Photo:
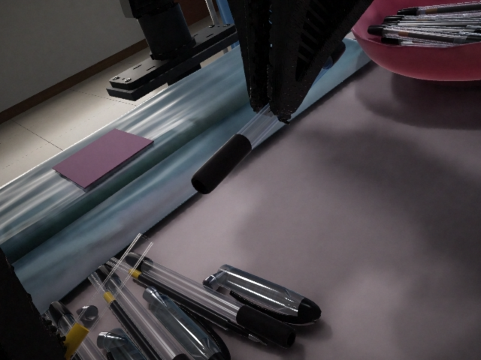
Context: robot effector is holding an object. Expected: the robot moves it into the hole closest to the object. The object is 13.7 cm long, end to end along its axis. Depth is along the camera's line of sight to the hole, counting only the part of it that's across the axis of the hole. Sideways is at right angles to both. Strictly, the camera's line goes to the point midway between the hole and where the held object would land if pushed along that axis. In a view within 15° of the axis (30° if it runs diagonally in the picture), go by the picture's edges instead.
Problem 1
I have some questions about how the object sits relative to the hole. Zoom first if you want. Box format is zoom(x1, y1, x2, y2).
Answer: zoom(20, 120, 220, 320)
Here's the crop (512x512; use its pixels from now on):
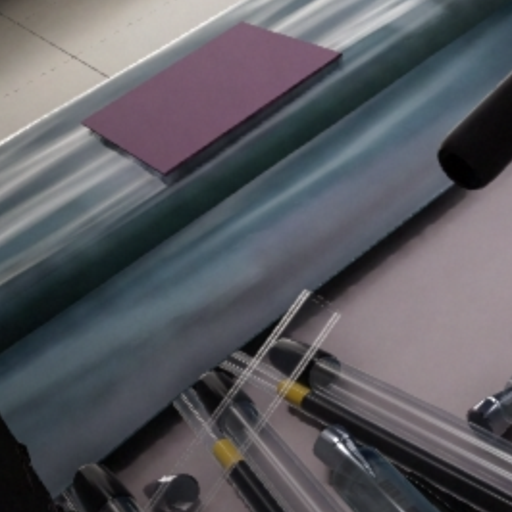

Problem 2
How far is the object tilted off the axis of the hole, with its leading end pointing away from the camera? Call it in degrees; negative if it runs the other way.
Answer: -10

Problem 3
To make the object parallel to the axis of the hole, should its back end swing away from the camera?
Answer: no

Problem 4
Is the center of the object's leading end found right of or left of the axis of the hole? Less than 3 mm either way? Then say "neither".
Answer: neither

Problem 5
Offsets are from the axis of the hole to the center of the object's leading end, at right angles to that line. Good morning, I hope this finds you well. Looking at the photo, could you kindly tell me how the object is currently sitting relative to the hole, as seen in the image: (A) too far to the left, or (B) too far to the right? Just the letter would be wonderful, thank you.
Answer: A

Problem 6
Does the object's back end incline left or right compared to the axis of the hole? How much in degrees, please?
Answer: right, 7 deg

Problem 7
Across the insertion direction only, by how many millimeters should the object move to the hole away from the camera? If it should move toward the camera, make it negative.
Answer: +2.8 mm

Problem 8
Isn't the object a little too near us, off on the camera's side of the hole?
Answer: Yes

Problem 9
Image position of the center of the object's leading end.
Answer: [322, 302]

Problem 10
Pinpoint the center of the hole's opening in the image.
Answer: [459, 168]

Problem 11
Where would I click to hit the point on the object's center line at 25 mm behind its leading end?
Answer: [194, 481]

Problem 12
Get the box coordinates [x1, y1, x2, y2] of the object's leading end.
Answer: [304, 289, 341, 315]

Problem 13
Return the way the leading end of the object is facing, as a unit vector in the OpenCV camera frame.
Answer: [0.50, -0.77, 0.39]

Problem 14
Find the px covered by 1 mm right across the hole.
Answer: 7.0

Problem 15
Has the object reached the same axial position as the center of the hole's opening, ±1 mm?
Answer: no

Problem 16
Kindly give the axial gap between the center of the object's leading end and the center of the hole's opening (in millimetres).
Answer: 28.9 mm

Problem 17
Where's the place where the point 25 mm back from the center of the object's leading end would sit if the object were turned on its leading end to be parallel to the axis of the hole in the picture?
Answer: [174, 464]

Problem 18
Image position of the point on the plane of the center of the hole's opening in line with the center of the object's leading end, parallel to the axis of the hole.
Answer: [458, 154]
